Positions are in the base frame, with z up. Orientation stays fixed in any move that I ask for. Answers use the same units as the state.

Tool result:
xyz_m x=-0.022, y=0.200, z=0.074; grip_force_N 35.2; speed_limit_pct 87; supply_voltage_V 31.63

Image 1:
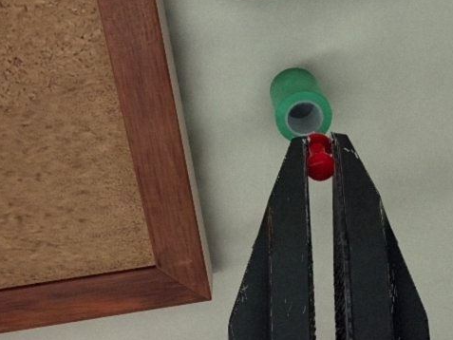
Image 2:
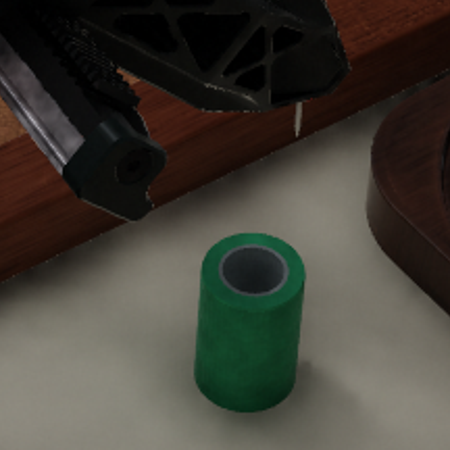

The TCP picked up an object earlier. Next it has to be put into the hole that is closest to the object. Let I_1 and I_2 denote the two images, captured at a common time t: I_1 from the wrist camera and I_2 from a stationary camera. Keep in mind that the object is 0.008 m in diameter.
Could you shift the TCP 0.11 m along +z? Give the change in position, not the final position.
x=0.000, y=0.000, z=0.110
